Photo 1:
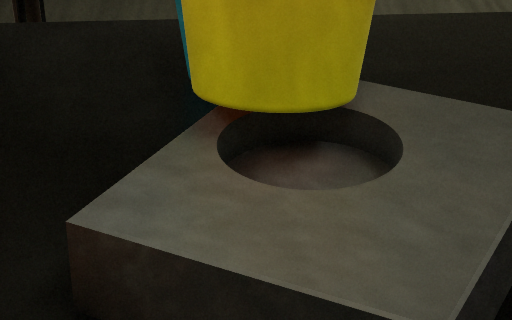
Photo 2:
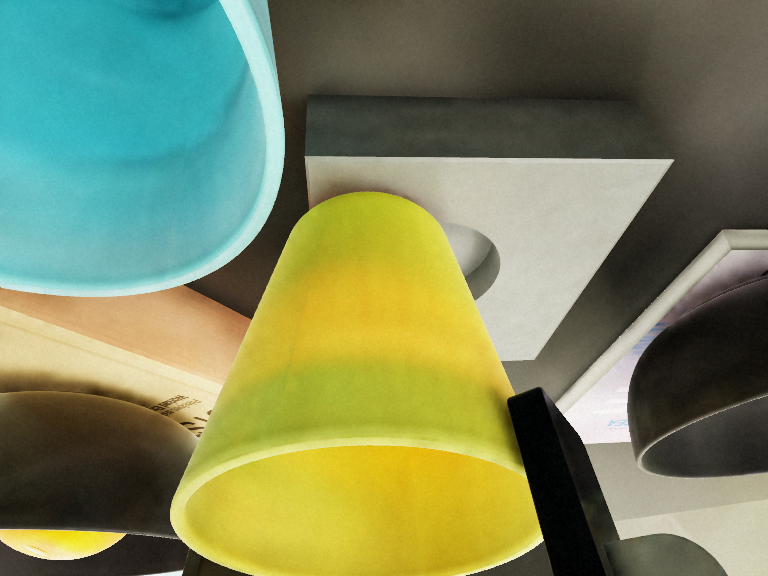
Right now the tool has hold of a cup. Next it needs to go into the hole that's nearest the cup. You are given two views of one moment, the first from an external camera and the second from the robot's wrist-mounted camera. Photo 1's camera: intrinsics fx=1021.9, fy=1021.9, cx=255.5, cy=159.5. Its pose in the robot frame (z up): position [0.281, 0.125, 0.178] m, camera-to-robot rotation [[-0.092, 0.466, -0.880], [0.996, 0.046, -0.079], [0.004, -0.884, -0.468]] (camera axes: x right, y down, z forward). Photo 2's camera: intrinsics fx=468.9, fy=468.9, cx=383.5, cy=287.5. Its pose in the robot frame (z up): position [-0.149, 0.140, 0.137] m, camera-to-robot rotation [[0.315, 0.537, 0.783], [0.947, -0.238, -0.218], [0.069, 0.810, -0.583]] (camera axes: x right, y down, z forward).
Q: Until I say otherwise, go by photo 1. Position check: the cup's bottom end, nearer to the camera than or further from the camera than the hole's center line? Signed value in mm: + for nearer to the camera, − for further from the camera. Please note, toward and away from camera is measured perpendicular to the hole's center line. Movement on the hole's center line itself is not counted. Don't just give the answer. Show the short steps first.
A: Photo 1: leading end at [274, 93], hole at [309, 143]
Photo 2: leading end at [368, 260], hole at [422, 276]
Let g be the gap along the axis, d the offset away from photo 1's camera, and s the offset to the right in photo 1
s ≈ -12.0 mm
In photo 1 it looks 16.5 mm out along the axis: 0.89 g + 0.45 d + 0.01 s = 16.5
In photo 2 it looks -8.2 mm out along the axis: 0.8 g - 0.58 d - 0.13 s = -8.2
Solving: g = 6.0 mm, d = 25.1 mm
So: -25.1
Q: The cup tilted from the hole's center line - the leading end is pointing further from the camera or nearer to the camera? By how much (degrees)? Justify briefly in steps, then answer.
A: Leading end at [274, 93]
20 mm back along its center line: [276, 34]
If it were straight, that would be at [274, 37]
The difference has a component of 4.1 px further from the camera
At about 1.1 px/mm, that's 4.1 / 1.1 = 3.7 mm
Its tail end leans asin(3.7 / 20) = 11° that way, so its leading end points nearer to the camera
So: 11 deg nearer
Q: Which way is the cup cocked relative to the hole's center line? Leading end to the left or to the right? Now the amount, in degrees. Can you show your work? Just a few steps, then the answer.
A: Leading end at [274, 93]
20 mm back along its center line: [276, 34]
If it were straight, that would be at [274, 37]
The difference has a component of 1.4 px to the right
At about 3.04 px/mm, that's 1.4 / 3.04 = 0.5 mm
Its tail end leans asin(0.5 / 20) = 1° that way, so its leading end points to the left
So: 1 deg left
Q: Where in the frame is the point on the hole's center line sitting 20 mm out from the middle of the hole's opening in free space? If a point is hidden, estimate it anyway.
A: [311, 85]
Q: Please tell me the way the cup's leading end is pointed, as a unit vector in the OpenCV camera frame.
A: [-0.03, 0.95, 0.30]
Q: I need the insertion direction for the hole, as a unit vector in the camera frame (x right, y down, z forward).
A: [0.00, 0.88, 0.47]
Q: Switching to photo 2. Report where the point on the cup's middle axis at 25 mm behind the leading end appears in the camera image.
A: [368, 314]
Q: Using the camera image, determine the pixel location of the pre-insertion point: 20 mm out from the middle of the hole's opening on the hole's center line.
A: [428, 321]
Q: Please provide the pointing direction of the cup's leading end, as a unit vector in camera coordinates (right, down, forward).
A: [-0.02, -0.69, 0.72]
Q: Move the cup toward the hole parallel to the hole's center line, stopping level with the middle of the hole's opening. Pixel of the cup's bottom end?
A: [367, 247]
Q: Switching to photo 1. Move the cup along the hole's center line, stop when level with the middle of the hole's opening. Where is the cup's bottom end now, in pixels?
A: [273, 109]
